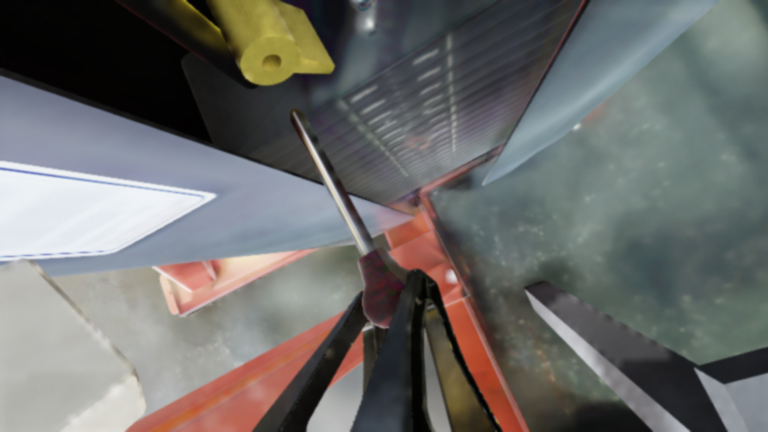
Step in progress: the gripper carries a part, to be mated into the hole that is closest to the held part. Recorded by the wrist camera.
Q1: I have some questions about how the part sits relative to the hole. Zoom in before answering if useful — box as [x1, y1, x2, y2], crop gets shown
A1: [230, 30, 380, 180]
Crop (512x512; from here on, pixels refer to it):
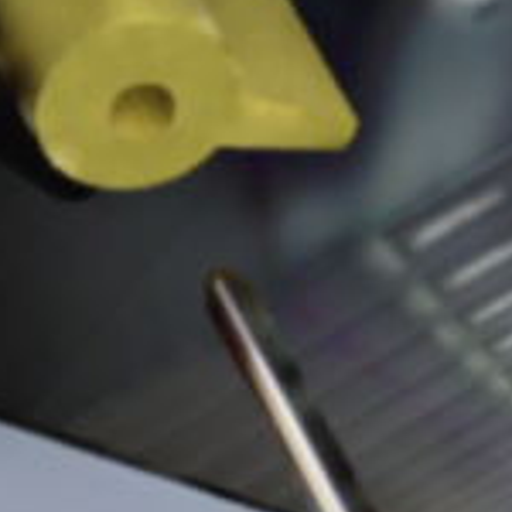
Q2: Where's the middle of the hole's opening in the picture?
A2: (142, 111)
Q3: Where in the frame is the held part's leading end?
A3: (218, 277)
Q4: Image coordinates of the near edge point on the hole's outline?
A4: (129, 87)
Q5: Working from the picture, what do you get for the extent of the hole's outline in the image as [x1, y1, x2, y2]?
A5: [107, 83, 175, 139]
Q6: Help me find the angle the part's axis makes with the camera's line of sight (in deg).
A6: 49
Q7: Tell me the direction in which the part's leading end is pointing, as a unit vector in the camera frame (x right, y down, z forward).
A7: [-0.48, -0.83, 0.28]
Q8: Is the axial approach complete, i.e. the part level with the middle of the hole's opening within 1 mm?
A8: no
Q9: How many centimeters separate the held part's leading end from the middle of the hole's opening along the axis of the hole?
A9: 3.16 cm
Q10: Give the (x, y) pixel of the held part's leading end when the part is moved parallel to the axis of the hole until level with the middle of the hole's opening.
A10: (135, 119)
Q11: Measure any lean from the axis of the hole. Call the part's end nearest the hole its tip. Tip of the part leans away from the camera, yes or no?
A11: Yes
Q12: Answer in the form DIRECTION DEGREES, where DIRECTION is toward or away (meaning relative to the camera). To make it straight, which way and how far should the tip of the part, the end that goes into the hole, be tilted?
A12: toward 7
